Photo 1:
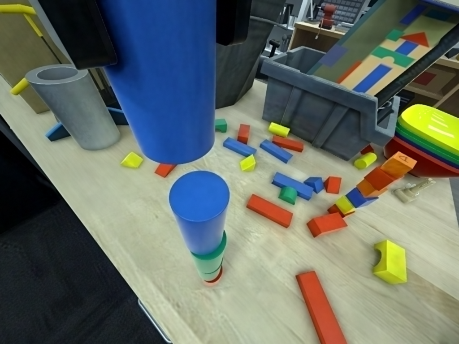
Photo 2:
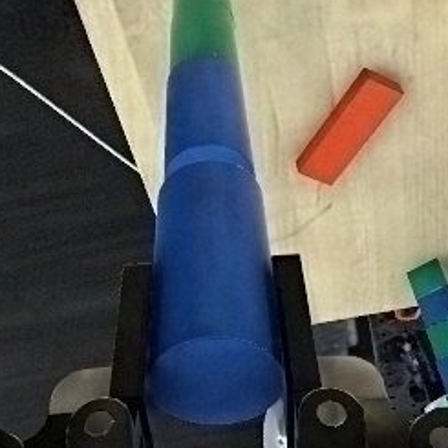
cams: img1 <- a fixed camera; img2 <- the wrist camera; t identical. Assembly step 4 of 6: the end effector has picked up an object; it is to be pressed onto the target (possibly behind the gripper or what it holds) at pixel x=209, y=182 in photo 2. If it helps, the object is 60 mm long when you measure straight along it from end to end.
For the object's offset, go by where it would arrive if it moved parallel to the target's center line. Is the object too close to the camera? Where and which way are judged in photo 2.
Yes.
